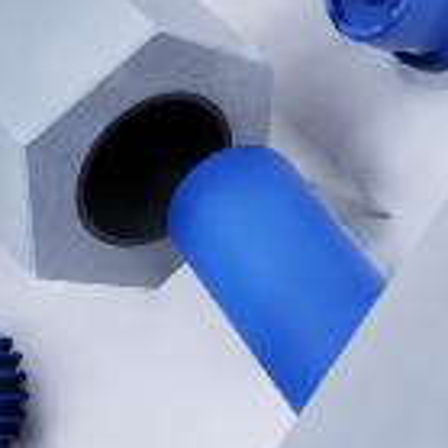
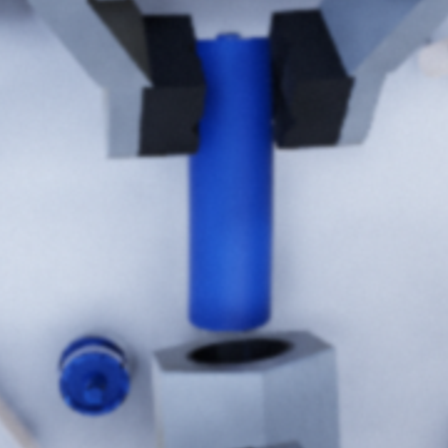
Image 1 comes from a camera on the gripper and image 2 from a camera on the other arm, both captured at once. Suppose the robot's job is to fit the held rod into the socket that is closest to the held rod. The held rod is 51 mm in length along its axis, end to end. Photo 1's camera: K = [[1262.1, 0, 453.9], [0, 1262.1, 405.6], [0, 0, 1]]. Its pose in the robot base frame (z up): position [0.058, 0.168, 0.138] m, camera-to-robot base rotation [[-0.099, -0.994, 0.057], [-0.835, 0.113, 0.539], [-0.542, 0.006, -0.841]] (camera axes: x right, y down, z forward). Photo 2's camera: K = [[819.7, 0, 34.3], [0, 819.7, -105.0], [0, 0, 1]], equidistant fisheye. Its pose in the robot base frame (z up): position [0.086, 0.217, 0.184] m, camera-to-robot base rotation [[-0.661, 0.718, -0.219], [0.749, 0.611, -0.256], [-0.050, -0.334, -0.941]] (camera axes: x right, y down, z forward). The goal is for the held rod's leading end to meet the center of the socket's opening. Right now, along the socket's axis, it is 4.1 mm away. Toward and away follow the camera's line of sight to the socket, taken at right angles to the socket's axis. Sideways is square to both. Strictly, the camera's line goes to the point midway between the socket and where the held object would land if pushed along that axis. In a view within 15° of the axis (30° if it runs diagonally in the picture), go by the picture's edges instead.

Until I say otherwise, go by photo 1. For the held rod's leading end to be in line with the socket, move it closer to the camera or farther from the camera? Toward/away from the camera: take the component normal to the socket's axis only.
closer
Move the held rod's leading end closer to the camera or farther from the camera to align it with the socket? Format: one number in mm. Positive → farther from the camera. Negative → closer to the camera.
-6.4
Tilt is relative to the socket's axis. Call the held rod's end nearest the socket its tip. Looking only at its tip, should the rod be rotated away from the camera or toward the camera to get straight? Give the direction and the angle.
Toward the camera, 7°
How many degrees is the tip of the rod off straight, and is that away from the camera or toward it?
7°, away from the camera
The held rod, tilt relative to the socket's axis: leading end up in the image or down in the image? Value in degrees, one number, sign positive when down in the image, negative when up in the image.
-7
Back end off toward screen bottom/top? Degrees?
Toward screen bottom, 7°
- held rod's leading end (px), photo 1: [231, 202]
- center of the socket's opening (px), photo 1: [157, 172]
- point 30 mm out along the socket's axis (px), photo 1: [344, 353]
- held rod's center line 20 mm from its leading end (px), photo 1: [325, 323]
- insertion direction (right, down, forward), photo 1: [-0.66, -0.62, 0.42]
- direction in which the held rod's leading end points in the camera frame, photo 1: [-0.54, -0.66, 0.53]
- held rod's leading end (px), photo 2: [229, 320]
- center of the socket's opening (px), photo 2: [240, 350]
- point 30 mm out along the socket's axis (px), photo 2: [226, 176]
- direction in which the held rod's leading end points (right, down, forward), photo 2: [0.01, 0.98, -0.18]
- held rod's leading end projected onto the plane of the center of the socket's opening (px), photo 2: [230, 343]
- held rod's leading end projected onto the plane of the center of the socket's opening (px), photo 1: [208, 180]
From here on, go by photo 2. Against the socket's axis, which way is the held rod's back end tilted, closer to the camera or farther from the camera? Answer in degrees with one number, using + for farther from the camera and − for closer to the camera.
-8
